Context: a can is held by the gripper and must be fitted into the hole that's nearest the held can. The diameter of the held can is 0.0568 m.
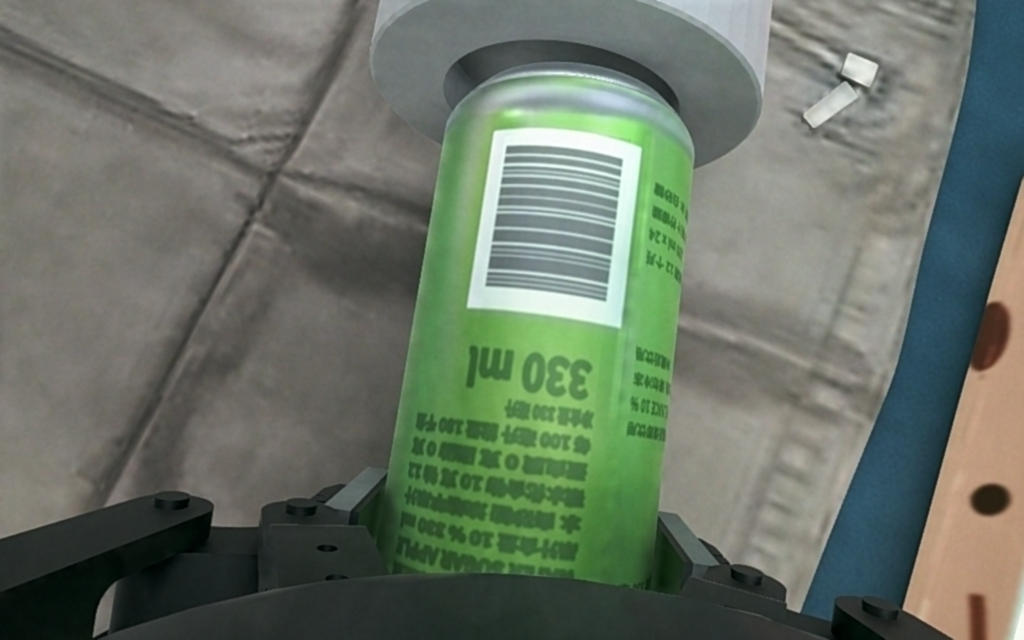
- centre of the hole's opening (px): (559, 109)
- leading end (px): (572, 115)
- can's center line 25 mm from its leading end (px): (558, 217)
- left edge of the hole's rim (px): (443, 93)
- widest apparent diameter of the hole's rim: 239 px
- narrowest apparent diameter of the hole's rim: 116 px
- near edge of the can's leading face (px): (582, 59)
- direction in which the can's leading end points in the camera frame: [0.14, -0.98, 0.16]
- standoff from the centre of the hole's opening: 5.2 mm
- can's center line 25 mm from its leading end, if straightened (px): (557, 217)
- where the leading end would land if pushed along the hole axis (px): (575, 95)
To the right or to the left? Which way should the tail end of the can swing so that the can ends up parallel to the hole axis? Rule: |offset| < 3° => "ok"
ok
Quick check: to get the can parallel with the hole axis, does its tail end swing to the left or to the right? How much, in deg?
1° left
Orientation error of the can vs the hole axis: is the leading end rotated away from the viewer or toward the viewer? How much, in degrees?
0°
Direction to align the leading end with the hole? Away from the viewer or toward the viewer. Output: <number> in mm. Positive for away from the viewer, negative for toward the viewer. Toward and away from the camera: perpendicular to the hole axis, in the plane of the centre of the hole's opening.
8.0
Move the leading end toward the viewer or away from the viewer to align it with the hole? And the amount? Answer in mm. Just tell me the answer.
8.0 mm away
